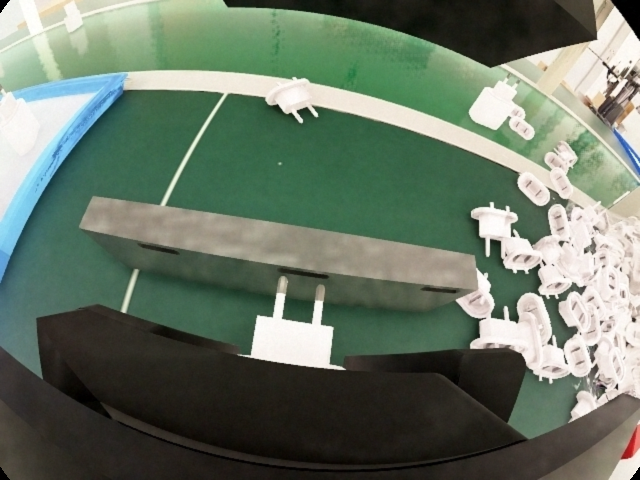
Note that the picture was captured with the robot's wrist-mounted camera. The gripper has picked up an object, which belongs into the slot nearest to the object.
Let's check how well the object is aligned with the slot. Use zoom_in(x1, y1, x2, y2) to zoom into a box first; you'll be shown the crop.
zoom_in(210, 250, 350, 390)
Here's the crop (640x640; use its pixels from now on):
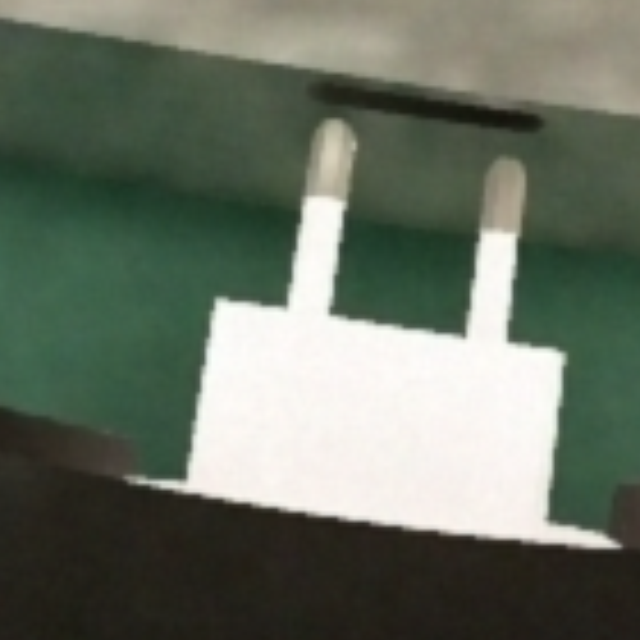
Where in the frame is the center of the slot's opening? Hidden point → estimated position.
(425, 108)
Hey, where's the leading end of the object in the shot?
(425, 141)
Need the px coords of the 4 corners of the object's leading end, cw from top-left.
(313, 120), (327, 114), (533, 160), (513, 165)
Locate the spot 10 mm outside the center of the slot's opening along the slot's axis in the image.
(412, 210)
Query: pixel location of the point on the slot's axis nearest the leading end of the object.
(421, 141)
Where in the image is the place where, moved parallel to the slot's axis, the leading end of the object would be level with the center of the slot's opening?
(429, 108)
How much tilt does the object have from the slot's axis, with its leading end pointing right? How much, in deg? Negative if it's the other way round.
1.1
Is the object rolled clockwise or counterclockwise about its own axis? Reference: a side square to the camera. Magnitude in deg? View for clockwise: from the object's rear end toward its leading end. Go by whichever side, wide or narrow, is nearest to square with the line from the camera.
clockwise, 22.6°
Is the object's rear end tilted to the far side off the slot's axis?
yes
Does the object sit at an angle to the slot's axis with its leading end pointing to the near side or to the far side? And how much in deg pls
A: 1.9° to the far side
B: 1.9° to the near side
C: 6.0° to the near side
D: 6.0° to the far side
C
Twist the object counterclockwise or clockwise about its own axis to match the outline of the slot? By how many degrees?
counterclockwise, 19.1°
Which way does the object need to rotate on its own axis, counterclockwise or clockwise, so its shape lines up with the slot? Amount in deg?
counterclockwise, 19.1°
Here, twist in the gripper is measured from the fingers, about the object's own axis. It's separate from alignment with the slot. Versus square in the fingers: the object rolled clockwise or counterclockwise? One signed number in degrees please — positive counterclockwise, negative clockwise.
-20.2
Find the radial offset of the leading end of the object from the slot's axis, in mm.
0.4 mm
